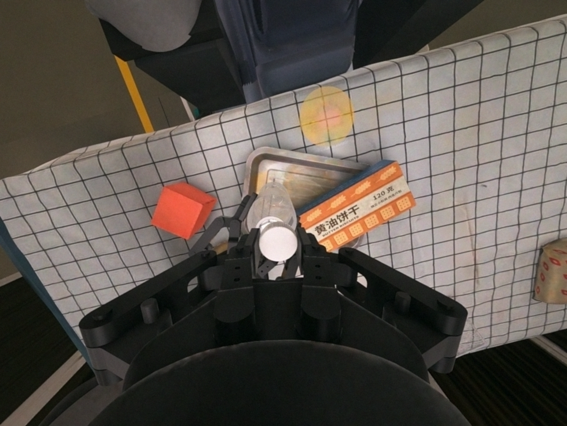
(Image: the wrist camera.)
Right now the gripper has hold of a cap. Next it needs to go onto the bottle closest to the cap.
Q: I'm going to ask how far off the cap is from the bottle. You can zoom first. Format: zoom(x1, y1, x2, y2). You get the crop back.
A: zoom(220, 180, 320, 280)
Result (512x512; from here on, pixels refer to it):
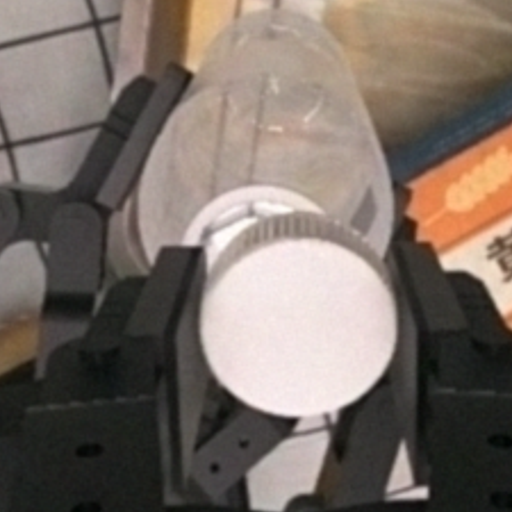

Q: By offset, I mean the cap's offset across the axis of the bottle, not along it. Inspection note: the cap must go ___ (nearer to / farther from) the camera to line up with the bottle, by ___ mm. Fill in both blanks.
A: Farther from, 3.6 mm

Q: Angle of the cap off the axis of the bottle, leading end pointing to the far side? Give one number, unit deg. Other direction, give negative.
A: 0

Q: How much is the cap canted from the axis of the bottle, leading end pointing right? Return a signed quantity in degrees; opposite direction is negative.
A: 0
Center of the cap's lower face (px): [298, 298]
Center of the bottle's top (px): [255, 286]
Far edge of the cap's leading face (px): [295, 382]
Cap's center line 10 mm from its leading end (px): [299, 324]
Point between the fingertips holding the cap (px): [298, 316]
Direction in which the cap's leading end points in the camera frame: [-0.03, -0.26, 0.96]
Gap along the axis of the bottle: 13.6 mm
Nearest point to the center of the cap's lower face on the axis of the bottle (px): [252, 318]
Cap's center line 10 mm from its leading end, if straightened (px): [299, 324]
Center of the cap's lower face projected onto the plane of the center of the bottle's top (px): [297, 267]
